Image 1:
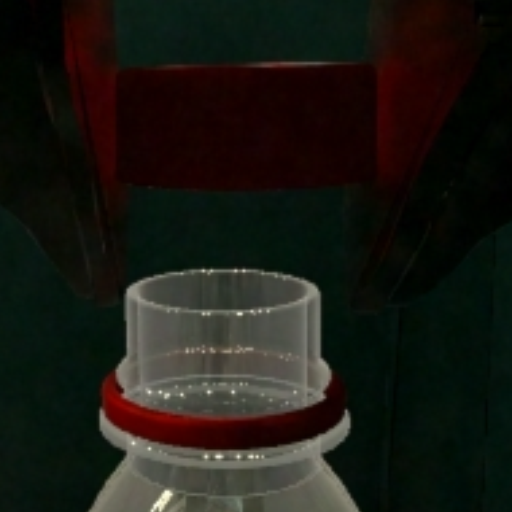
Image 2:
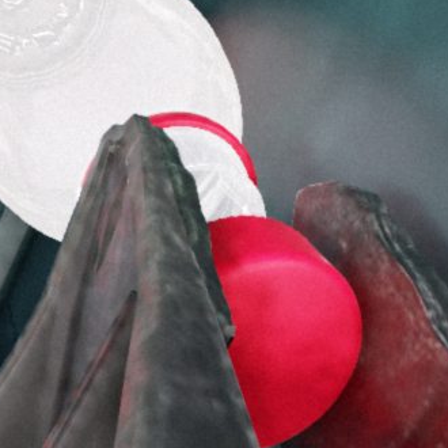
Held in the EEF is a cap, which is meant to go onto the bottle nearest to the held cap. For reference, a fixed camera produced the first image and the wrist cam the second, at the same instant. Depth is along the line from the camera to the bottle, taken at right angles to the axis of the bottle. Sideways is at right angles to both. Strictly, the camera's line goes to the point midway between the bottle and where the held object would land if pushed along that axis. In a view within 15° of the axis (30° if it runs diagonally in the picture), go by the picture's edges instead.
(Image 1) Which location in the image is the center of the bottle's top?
(221, 288)

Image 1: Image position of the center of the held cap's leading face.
(244, 175)

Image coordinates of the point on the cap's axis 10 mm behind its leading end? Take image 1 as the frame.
(244, 92)

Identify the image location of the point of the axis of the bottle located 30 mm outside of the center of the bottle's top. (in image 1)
(219, 53)

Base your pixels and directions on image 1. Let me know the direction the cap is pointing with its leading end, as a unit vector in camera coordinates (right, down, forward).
[0.03, 0.99, 0.14]

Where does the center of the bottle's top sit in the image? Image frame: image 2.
(195, 233)

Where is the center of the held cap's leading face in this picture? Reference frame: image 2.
(230, 313)

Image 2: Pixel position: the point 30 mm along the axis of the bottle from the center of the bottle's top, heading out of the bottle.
(266, 327)

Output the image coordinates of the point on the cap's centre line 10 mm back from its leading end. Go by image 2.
(255, 346)

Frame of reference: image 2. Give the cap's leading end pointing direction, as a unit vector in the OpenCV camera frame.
[-0.38, -0.33, 0.86]

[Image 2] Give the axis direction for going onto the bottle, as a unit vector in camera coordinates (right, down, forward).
[-0.37, -0.35, 0.86]

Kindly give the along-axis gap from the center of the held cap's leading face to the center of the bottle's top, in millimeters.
15.3 mm

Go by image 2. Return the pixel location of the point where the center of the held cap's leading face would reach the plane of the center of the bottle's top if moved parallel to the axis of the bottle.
(198, 267)

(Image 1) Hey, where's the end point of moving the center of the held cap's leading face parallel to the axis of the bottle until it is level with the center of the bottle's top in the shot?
(245, 298)

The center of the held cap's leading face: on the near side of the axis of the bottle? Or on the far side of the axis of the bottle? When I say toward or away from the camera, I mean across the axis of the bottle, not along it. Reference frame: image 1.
near side

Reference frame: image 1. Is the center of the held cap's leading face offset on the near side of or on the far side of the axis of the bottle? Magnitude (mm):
near side, 5.4 mm

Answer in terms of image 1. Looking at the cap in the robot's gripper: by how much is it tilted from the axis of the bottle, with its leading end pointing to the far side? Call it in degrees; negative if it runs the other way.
-1

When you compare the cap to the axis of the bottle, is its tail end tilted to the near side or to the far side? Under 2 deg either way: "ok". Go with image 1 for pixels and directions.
ok
